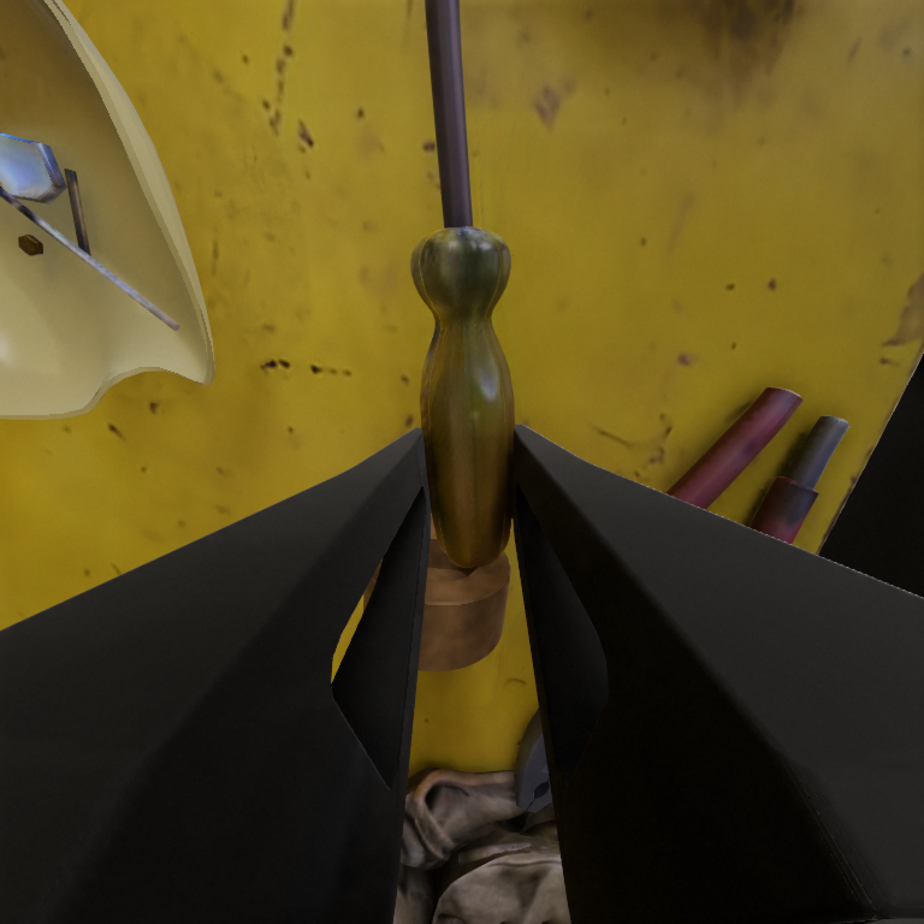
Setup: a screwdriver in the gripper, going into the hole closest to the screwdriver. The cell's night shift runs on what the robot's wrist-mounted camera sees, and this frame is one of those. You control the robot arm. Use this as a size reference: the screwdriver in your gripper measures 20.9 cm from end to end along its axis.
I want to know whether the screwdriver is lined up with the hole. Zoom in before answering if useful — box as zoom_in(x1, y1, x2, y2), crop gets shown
zoom_in(160, 230, 650, 720)
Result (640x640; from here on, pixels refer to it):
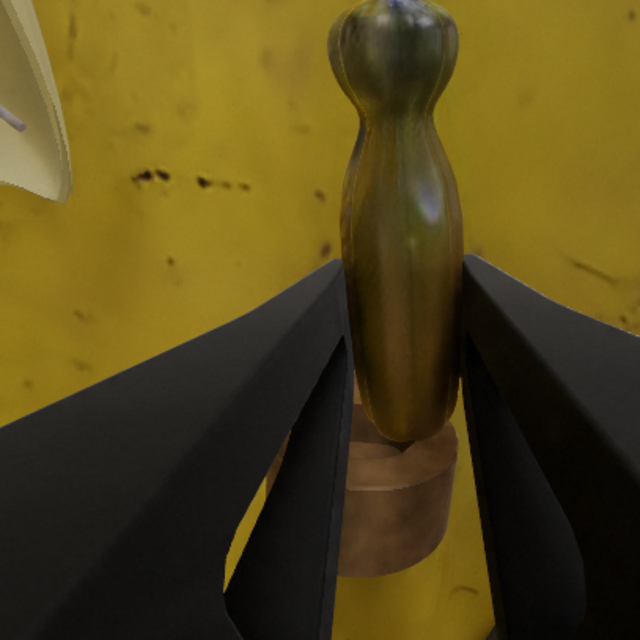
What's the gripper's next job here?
Tilt the screwdriver's rear end 8.7° to the right and 10.4° away from the viewer, pivoting on its leading end. Shift the screwdriver 9.5 mm to the left and 6.7 mm away from the viewer. Then slide it straight in.
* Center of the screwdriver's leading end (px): (411, 424)
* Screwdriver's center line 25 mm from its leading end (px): (403, 311)
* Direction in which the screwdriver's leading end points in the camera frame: [0.07, 0.90, 0.44]
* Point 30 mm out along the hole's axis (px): (375, 292)
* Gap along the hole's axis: 5.7 mm
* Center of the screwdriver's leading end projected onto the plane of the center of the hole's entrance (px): (408, 449)
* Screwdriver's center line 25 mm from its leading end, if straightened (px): (424, 303)
